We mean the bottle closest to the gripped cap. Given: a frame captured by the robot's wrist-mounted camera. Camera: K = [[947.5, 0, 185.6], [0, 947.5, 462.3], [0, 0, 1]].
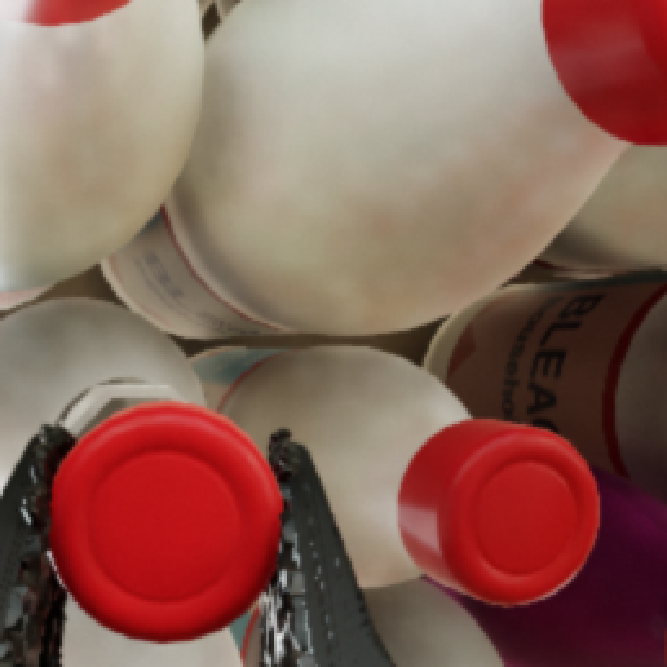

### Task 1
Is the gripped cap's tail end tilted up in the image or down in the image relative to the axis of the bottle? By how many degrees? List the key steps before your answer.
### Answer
Leading end at x=167, y=511
10 mm back along its center line: x=165, y=523
If it were straight, that would be at x=185, y=525
The difference has a component of 2.7 px up in the image
At about 8.08 px/mm, that's 2.7 / 8.08 = 0.3 mm
Its tail end leans asin(0.3 / 10) = 2° that way, so its leading end points down in the image
Final answer: up, 2°
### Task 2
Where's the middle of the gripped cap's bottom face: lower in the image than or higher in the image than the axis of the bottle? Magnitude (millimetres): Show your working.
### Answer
Leading end at x=167, y=511, bottle at x=141, y=466
Gap along the axis ≈ 10.8 mm
Pushed straight on, it lands at x=150, y=499
Its miss has a component of 32.9 px down in the image
Scale that way ≈ 6.94 px/mm
Offset = 32.9 / 6.94 = 4.7 mm
Final answer: lower, 4.7 mm
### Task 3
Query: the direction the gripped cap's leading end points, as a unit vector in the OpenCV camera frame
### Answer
[0.00, -0.09, 1.00]
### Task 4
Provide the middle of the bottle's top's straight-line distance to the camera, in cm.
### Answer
13.5 cm
